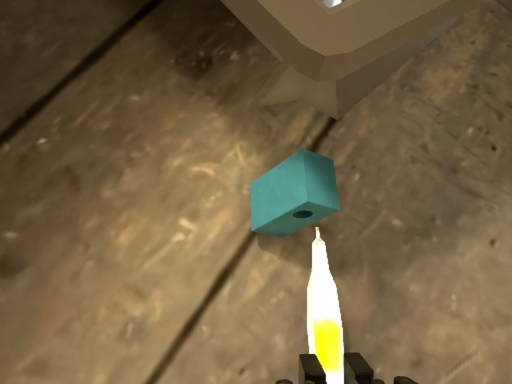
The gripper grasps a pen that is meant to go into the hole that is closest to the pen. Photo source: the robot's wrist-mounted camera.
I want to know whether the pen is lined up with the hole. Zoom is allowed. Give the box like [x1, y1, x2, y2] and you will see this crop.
[280, 180, 380, 280]
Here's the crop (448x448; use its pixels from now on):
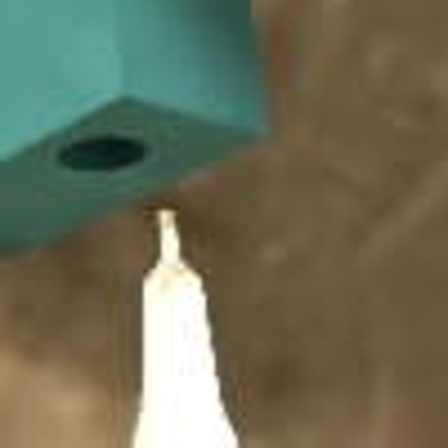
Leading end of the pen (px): [166, 212]
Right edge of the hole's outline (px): [147, 150]
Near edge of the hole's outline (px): [99, 136]
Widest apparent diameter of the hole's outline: 90 px
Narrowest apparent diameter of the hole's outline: 34 px
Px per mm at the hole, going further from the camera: 3.6
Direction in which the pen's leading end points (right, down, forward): [-0.03, -0.94, 0.33]
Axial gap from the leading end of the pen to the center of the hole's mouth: 6 mm
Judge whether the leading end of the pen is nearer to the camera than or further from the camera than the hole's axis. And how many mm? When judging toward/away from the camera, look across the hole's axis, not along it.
Further, 4 mm
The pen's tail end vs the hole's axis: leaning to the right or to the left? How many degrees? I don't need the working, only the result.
Left, 1°
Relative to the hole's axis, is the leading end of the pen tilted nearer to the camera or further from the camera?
Nearer
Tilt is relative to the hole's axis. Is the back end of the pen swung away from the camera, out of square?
Yes
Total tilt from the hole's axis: 6°
